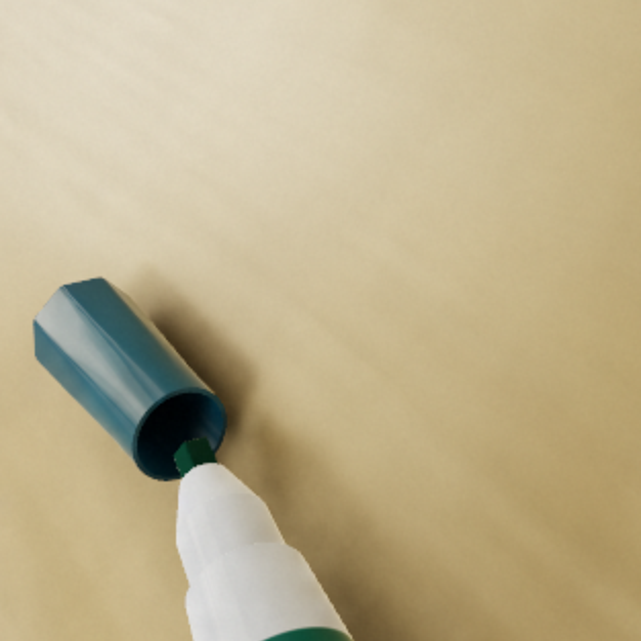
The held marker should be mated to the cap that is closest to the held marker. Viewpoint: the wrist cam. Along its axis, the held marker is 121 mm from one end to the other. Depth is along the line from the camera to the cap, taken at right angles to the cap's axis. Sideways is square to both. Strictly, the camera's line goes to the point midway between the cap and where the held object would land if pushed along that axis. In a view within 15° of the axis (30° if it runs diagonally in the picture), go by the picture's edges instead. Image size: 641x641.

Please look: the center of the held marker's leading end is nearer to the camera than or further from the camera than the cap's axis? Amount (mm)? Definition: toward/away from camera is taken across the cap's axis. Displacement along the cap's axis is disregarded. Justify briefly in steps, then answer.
Leading end at [192, 440], cap at [180, 434]
Gap along the axis ≈ 5.3 mm
Pushed straight in, it lands at [175, 421]
Its miss has a component of 13.6 px nearer to the camera
Scale that way ≈ 5.59 px/mm
Offset = 13.6 / 5.59 = 2.4 mm
Answer: nearer, 2.4 mm
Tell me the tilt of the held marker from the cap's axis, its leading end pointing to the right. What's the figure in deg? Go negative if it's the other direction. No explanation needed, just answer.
15
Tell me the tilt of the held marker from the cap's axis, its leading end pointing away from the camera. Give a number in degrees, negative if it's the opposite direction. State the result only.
-5
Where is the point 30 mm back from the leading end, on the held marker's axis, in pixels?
[267, 623]
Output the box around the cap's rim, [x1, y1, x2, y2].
[137, 392, 222, 476]
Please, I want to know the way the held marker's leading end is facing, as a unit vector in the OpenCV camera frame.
[-0.32, -0.59, 0.74]
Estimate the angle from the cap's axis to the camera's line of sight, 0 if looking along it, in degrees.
41 degrees
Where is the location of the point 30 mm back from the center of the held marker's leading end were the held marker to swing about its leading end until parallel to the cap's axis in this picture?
[310, 570]
